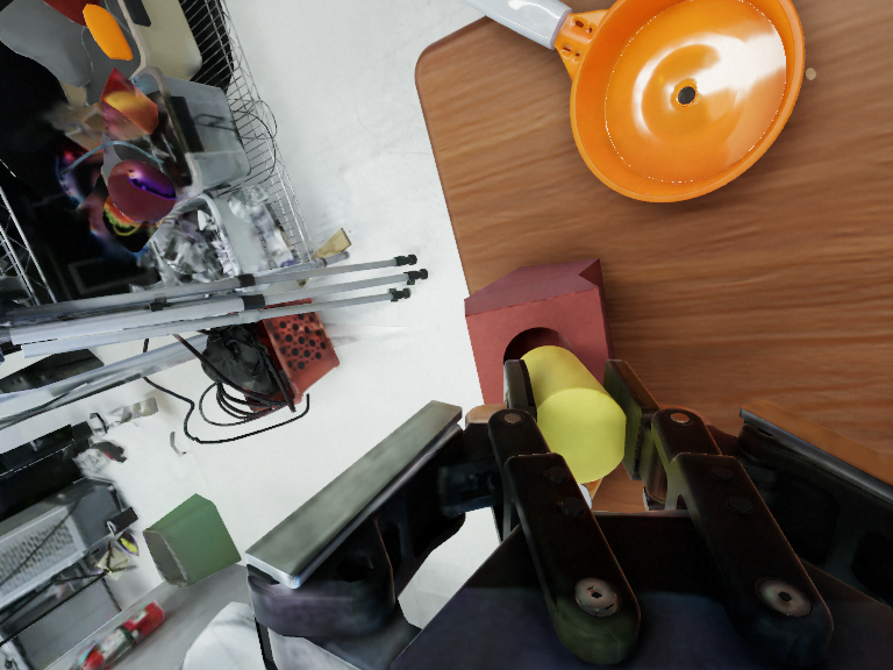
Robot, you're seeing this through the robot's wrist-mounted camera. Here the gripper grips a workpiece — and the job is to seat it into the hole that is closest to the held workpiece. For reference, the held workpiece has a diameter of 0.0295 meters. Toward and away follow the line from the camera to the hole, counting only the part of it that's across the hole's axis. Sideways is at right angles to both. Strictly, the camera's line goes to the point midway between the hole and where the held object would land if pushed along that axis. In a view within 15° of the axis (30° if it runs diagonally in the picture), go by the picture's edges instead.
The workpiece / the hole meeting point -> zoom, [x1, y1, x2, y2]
[480, 290, 700, 510]
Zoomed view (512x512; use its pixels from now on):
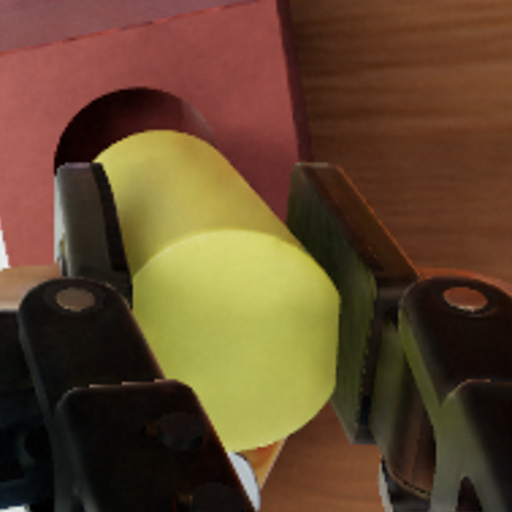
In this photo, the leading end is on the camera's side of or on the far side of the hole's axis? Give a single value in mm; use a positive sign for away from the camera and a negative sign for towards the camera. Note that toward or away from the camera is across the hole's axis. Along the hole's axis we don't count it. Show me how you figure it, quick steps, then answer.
Leading end at [159, 212], hole at [136, 167]
Gap along the axis ≈ 17.6 mm
Pushed straight in, it lands at [143, 181]
Its miss has a component of 15.6 px away from the camera
Scale that way ≈ 5.01 px/mm
Offset = 15.6 / 5.01 = 3.1 mm
Final answer: 3.1
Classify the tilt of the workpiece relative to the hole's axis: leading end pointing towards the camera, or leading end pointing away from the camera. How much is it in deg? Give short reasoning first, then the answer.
If it were straight, the workpiece would be seen about 22° from end-on
It's seen about 18° from end-on
Its back end leans 22 - 18 = 4° towards the camera, so its leading end points away from the camera
Final answer: 4 deg away
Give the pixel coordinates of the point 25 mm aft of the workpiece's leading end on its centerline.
[182, 257]
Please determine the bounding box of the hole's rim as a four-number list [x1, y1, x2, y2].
[53, 87, 218, 244]
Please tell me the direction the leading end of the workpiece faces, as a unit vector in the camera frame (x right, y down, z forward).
[0.05, -0.18, 0.98]
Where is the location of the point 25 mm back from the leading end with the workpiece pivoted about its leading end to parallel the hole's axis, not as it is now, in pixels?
[186, 267]
